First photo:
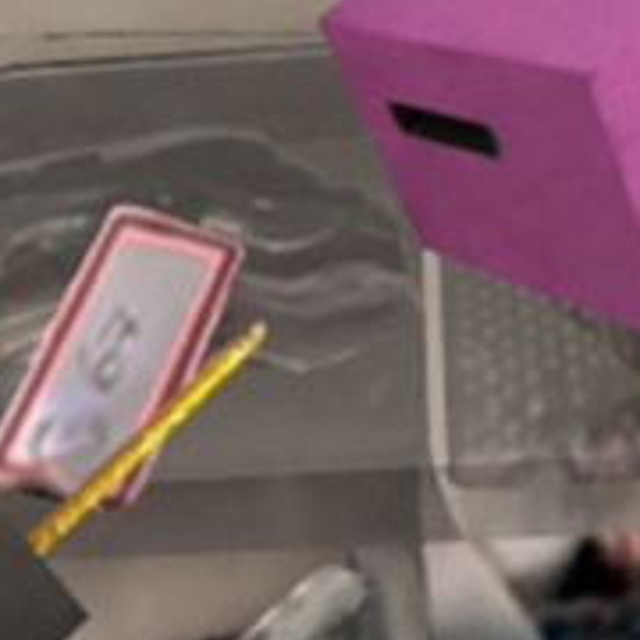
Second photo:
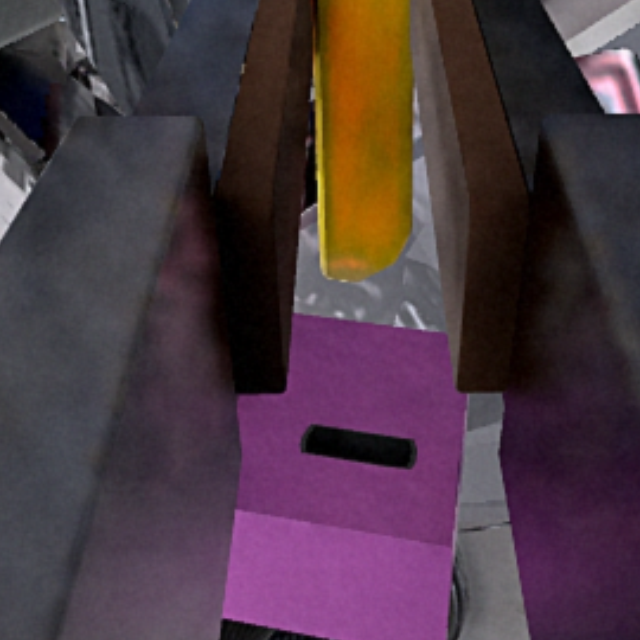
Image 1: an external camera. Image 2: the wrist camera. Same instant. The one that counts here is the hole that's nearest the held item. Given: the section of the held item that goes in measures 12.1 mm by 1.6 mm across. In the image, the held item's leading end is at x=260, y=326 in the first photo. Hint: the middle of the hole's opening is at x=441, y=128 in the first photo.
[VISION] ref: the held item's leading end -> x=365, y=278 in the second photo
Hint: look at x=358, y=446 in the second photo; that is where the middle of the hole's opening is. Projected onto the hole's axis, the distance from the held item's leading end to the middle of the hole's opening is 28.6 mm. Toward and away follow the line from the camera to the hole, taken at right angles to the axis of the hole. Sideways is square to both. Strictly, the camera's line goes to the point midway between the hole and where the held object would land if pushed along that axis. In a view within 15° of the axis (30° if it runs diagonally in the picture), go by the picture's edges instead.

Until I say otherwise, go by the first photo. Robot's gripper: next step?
Roll the held item 34 degrees clockwise, as seen from its tail end. Shift the held item 2.7 mm toward the top of the picture and 3.0 mm to the near side. Then push it straight in.
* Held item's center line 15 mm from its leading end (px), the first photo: x=154, y=426
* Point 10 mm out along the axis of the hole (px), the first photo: x=377, y=186
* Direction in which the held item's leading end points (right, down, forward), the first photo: [0.73, -0.63, 0.26]
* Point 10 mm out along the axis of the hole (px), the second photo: x=356, y=400
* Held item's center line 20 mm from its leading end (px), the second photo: x=364, y=147
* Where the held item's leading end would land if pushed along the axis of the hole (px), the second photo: x=368, y=422
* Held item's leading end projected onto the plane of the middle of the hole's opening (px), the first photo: x=449, y=156
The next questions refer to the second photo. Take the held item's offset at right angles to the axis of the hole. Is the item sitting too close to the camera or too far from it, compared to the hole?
Too far
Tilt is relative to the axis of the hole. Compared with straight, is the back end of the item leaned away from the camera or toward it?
Away from the camera
